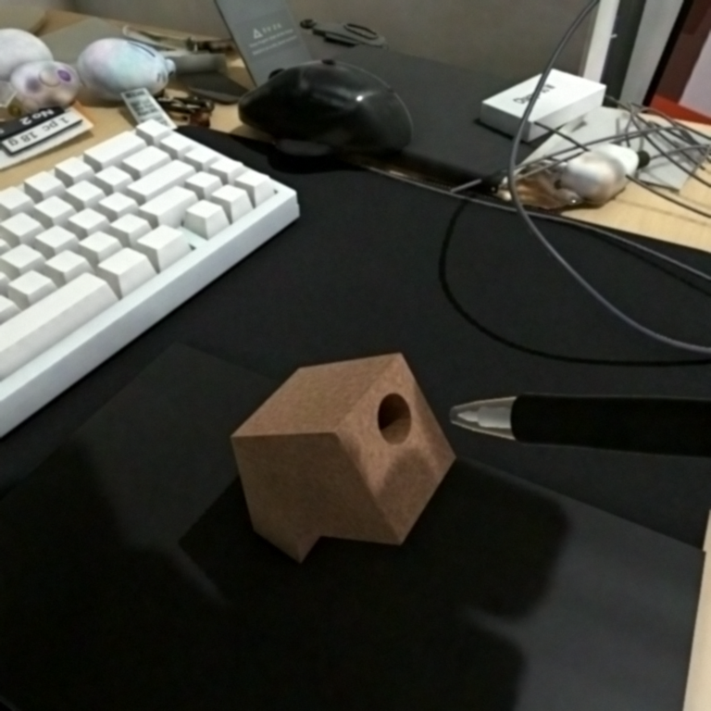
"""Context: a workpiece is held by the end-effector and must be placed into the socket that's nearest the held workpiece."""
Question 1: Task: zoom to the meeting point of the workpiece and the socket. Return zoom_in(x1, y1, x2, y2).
zoom_in(250, 270, 580, 600)
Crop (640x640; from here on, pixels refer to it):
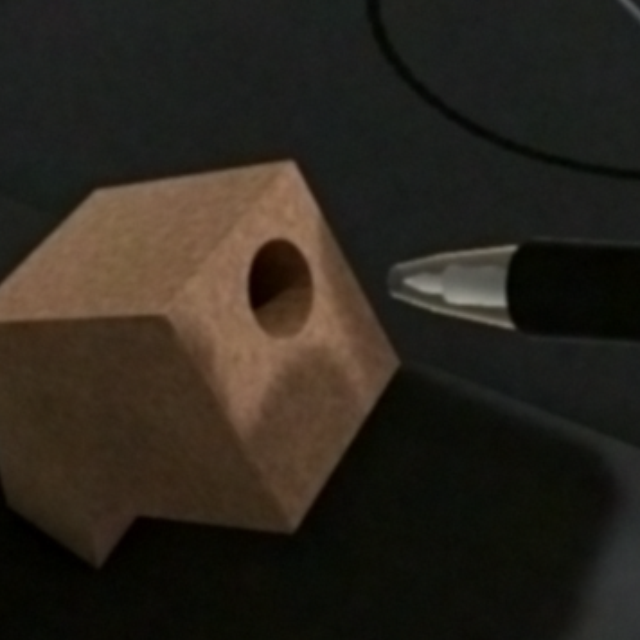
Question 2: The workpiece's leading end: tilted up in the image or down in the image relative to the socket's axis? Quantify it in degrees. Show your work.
Leading end at (394, 280)
20 mm back along its center line: (551, 289)
If it were straight, that would be at (544, 271)
The difference has a component of 17.7 px down in the image
At about 9.09 px/mm, that's 17.7 / 9.09 = 1.9 mm
Its rear end leans asin(1.9 / 20) = 5° that way, so its leading end points up in the image
Final answer: 5 degrees up
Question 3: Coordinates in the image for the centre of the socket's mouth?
(281, 289)
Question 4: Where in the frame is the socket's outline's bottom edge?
(284, 340)
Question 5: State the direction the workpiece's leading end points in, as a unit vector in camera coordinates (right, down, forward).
[-0.77, 0.01, 0.64]
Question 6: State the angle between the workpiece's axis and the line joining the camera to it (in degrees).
59
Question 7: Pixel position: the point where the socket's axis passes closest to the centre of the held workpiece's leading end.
(396, 282)
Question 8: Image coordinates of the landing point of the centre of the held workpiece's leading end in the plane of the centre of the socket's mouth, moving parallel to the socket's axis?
(279, 287)
